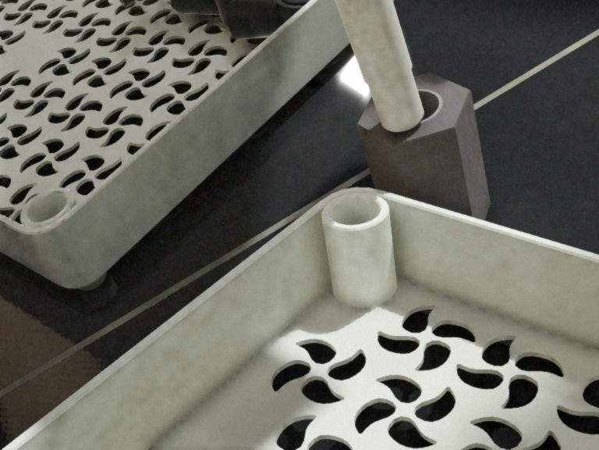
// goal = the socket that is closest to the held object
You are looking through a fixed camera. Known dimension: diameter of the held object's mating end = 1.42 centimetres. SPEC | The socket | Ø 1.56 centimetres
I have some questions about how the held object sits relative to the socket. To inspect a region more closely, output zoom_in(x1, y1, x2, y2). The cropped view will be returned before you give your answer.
zoom_in(280, 0, 530, 250)
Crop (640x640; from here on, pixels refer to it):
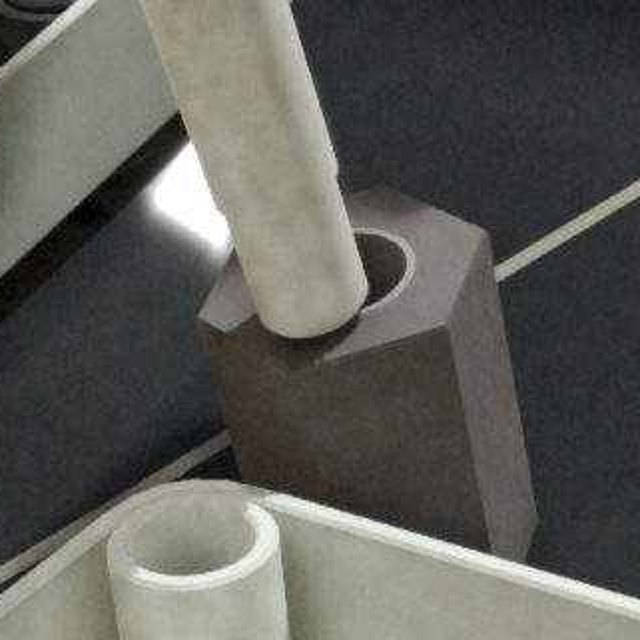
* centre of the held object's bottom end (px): x=315, y=306
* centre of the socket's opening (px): x=340, y=273
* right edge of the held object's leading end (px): x=369, y=289
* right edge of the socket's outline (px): x=406, y=256
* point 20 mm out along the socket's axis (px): x=307, y=130
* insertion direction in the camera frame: [0.27, 0.71, 0.66]
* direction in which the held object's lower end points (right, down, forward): [0.33, 0.70, 0.63]
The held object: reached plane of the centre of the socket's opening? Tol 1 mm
yes
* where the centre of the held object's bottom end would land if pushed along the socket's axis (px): x=316, y=311
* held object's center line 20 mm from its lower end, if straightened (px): x=280, y=162
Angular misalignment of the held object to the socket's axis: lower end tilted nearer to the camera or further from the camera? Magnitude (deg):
nearer, 1°
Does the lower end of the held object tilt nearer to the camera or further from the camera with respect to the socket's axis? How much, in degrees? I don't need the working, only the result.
nearer, 1°
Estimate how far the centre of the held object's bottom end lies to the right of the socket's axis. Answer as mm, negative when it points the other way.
-4
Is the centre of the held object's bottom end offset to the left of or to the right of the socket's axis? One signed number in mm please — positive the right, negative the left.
-4
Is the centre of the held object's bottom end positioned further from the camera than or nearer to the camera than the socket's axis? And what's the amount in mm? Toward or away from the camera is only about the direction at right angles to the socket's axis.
nearer, 6 mm
